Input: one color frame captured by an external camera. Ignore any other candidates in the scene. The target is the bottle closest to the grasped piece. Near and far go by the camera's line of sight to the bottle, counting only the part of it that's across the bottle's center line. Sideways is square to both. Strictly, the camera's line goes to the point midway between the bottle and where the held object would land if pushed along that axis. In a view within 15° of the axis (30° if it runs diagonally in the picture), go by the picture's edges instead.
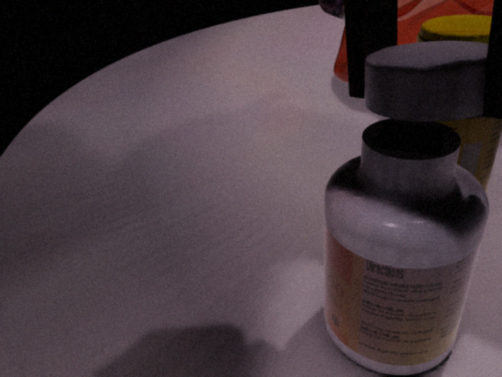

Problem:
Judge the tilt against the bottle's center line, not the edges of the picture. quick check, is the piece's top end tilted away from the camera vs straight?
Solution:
yes
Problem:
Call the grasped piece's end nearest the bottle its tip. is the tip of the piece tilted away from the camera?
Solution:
no
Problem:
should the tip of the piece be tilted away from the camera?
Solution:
yes
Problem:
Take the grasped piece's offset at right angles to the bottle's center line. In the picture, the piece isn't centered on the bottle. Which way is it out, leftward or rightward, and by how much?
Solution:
Rightward, 4.0 mm
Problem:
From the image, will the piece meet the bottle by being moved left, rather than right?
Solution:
Yes
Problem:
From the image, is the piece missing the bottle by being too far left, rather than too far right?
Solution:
No
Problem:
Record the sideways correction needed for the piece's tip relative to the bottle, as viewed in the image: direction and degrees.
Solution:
Left, 4°
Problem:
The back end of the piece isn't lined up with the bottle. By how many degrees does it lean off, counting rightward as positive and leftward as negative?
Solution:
-4°
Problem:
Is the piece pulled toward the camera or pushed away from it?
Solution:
pushed
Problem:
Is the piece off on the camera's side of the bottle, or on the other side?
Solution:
the other side
